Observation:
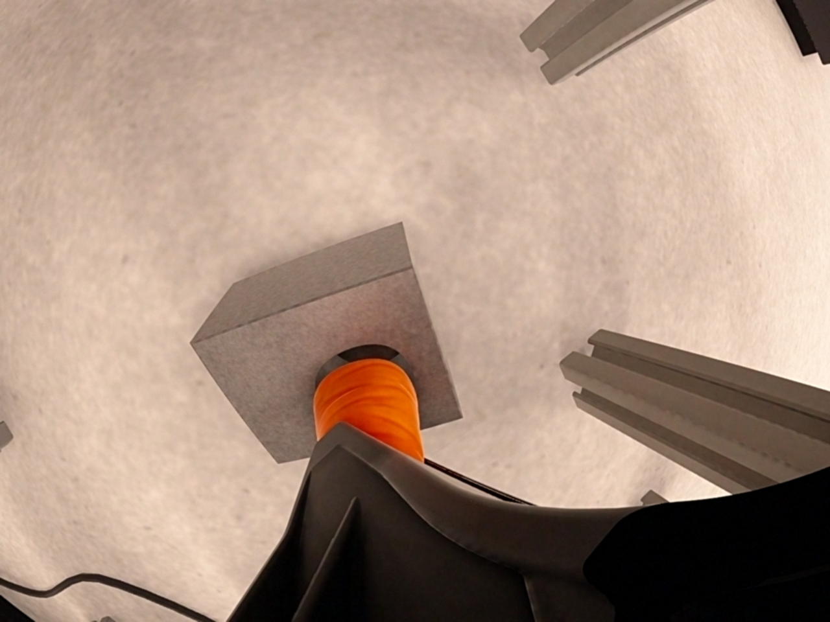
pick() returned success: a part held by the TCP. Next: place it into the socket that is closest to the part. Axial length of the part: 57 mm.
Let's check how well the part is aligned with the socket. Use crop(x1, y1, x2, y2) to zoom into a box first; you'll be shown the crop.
crop(270, 310, 450, 490)
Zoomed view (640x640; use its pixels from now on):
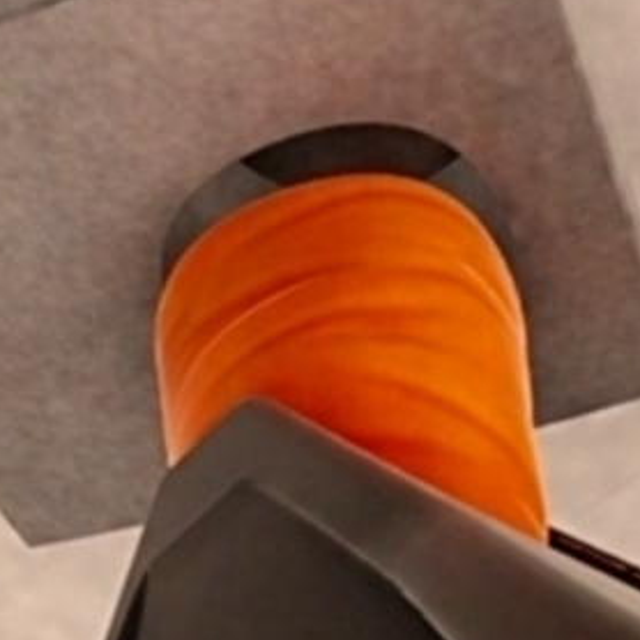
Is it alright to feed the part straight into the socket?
Not yet. Tilt the part's back end 3° to the left and 3° away from the viewer, pivoting on its leading end. Then push it straight in.
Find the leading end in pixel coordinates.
(339, 318)
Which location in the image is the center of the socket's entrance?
(340, 273)
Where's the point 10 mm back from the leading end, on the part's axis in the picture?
(343, 394)
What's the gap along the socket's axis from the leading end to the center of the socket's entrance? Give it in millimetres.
5.8 mm
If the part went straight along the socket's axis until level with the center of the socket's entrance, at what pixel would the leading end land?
(339, 276)
